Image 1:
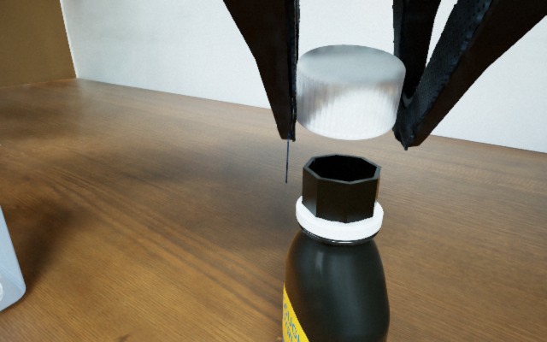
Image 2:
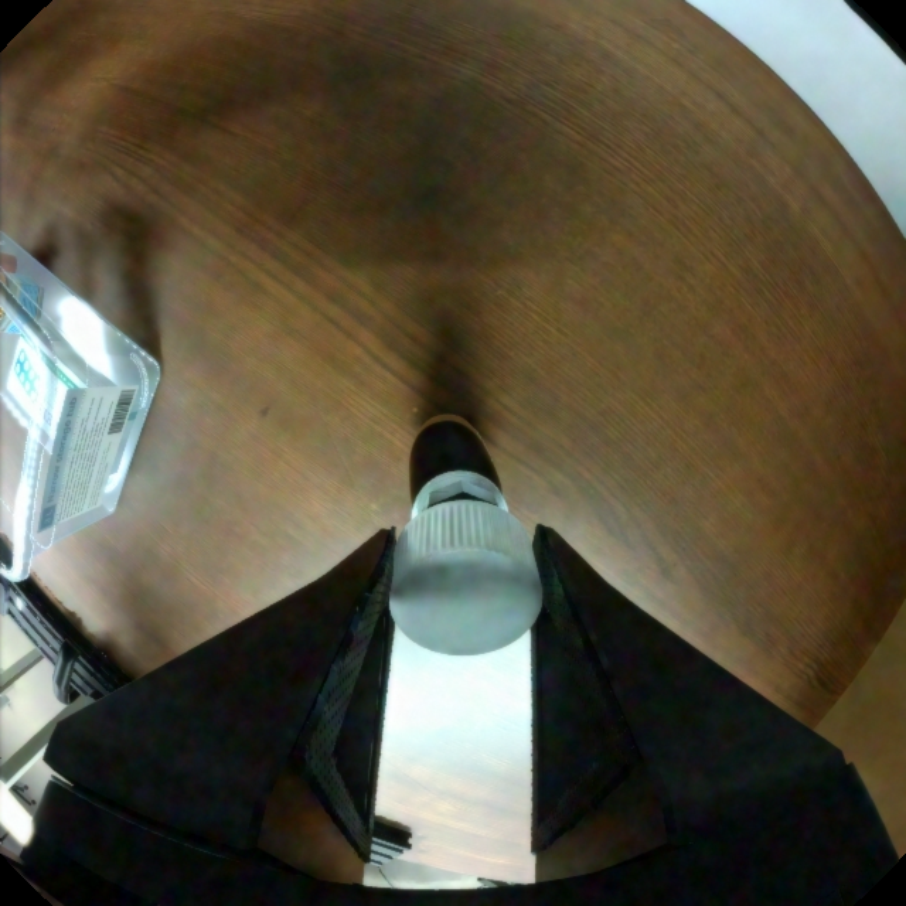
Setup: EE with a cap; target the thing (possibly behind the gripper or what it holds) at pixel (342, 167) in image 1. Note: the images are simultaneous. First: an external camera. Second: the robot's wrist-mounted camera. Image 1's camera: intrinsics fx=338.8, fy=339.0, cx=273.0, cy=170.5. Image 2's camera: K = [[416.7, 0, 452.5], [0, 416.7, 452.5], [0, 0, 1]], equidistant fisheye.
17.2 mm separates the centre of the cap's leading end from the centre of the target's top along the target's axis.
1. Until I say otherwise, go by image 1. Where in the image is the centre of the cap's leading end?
(343, 113)
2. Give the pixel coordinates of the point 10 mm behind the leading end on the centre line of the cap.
(347, 82)
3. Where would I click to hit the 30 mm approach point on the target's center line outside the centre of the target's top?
(350, 70)
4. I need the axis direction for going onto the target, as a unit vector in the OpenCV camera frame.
[0.00, 0.92, 0.40]
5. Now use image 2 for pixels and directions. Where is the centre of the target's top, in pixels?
(463, 538)
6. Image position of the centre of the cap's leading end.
(463, 559)
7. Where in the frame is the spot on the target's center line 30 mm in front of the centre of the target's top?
(470, 592)
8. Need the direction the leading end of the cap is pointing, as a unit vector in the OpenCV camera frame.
[-0.02, -0.40, 0.92]
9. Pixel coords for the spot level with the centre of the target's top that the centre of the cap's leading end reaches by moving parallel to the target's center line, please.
(460, 532)
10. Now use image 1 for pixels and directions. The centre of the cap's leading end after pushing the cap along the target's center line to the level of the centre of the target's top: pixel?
(339, 165)
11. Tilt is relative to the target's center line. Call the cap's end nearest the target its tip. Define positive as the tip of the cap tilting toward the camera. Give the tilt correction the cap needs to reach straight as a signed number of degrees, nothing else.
14
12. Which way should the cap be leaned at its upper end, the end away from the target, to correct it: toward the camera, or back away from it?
Back away from it
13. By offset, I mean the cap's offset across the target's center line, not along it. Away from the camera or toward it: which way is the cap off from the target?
away
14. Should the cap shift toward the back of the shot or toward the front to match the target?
Toward the front
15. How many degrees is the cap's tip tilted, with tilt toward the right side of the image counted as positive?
-3°
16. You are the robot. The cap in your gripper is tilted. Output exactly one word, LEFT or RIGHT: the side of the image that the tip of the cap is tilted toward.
LEFT
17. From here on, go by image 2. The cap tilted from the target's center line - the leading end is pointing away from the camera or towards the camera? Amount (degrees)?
14° towards
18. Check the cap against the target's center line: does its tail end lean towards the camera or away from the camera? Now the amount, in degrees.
14° away
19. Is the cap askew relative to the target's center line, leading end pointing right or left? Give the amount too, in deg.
2° right
